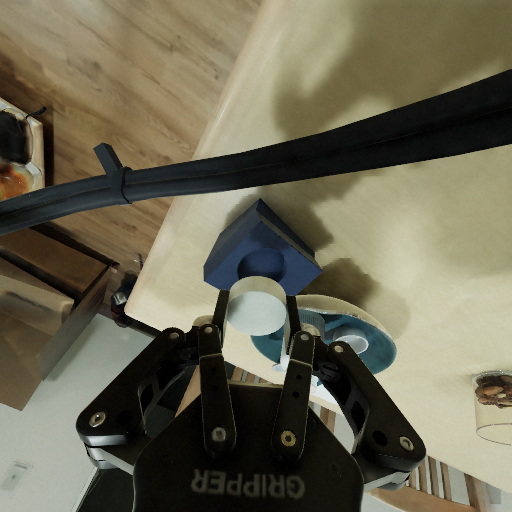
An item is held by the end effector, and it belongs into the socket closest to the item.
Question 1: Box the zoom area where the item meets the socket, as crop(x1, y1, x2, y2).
crop(190, 210, 340, 360)
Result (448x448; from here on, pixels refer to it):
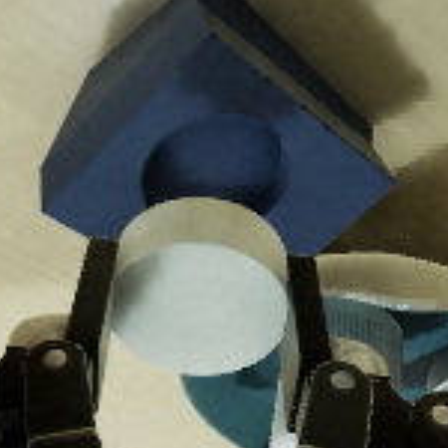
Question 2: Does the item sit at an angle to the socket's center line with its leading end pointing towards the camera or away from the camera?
away
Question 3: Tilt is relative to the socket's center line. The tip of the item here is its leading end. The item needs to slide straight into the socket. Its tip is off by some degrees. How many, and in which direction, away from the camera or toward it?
4 degrees, away from the camera.
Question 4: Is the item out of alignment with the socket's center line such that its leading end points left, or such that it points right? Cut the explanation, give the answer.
right
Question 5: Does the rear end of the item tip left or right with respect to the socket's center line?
left
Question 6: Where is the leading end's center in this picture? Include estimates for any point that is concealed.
x=200, y=265
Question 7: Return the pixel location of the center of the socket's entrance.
x=216, y=179
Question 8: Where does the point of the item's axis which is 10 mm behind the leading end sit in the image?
x=198, y=293
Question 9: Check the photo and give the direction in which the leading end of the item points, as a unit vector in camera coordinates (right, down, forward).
[0.04, -0.54, 0.84]
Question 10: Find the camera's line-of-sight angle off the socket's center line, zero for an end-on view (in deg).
38
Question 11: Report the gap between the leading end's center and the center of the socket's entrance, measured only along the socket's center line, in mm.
35.7
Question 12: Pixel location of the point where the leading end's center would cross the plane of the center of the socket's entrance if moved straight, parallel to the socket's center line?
x=177, y=183
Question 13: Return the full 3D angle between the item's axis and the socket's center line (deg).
13
